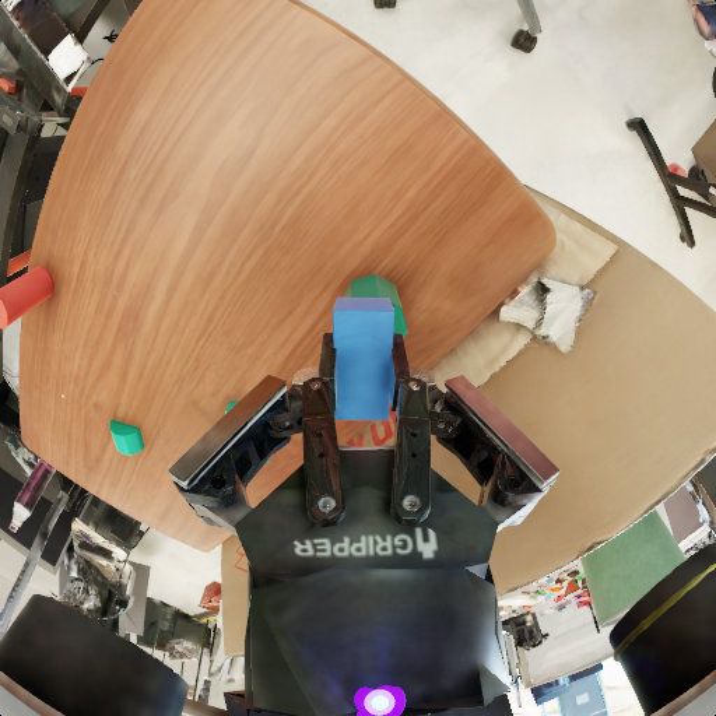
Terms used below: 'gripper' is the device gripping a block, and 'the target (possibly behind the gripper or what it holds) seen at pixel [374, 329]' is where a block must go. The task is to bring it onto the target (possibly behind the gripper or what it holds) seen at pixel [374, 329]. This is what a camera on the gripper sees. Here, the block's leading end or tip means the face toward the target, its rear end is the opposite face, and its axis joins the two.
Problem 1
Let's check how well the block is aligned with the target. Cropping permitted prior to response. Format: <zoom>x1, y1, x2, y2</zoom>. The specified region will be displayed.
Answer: <zoom>290, 290, 440, 440</zoom>
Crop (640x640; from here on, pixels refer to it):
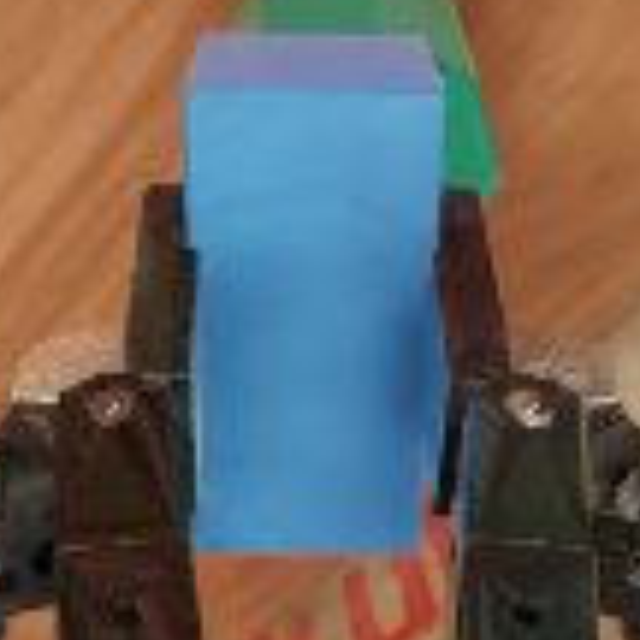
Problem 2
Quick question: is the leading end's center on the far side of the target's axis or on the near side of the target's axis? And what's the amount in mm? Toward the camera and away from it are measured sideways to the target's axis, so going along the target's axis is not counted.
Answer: far side, 8.4 mm
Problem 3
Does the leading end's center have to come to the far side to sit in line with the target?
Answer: no
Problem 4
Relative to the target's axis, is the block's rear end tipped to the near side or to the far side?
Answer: near side
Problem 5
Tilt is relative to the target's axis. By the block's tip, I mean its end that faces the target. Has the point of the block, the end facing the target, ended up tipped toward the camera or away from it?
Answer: Away from it
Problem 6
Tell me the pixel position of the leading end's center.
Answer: [307, 250]
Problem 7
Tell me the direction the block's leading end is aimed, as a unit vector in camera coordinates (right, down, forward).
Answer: [-0.01, -0.37, 0.93]
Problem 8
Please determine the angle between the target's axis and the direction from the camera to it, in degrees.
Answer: 28°
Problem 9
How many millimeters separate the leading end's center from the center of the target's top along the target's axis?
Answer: 6.5 mm
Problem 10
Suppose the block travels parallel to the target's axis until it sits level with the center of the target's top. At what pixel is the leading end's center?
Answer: [306, 226]
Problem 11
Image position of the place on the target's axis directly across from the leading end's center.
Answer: [361, 190]
